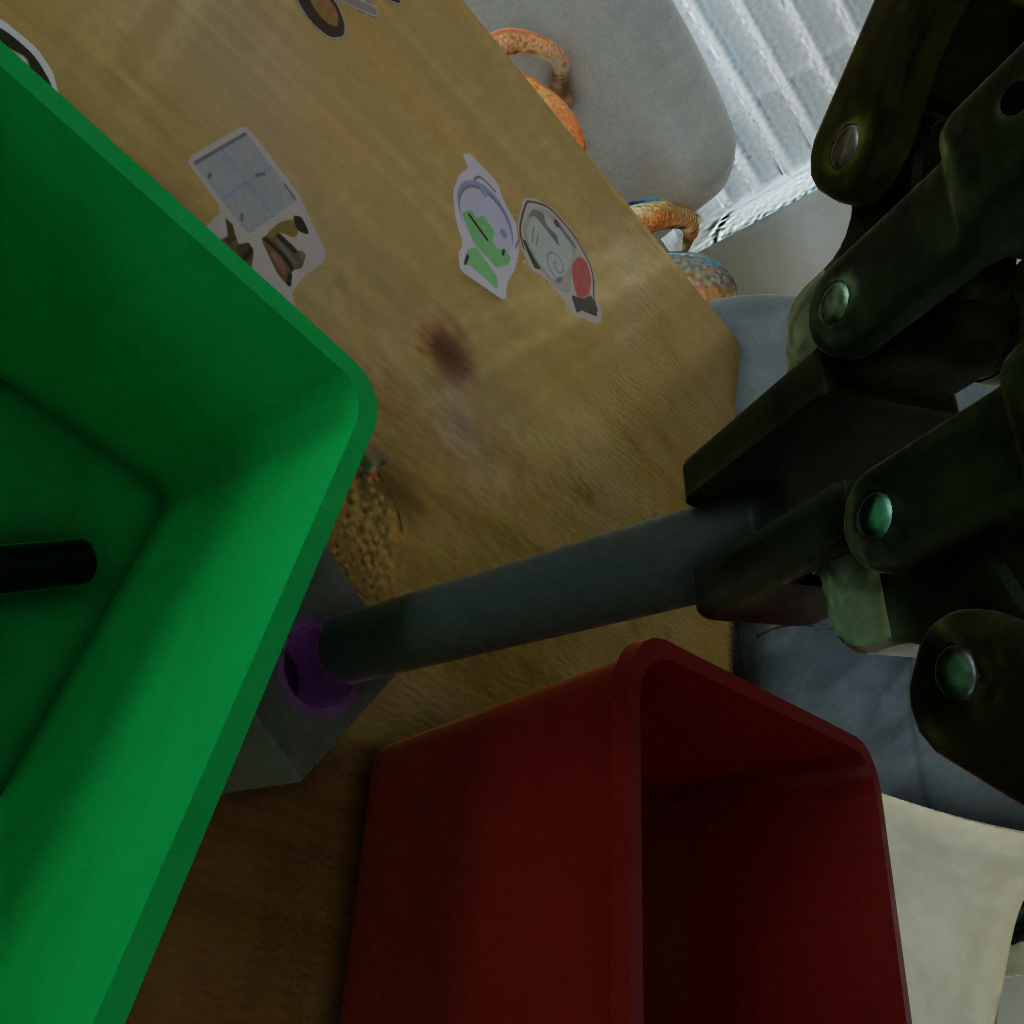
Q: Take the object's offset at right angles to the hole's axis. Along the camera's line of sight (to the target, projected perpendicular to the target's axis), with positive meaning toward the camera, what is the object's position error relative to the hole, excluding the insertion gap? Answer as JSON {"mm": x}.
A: {"mm": -4.6}
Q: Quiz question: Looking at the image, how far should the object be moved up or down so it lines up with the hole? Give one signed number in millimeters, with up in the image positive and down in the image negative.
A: -2.0 mm
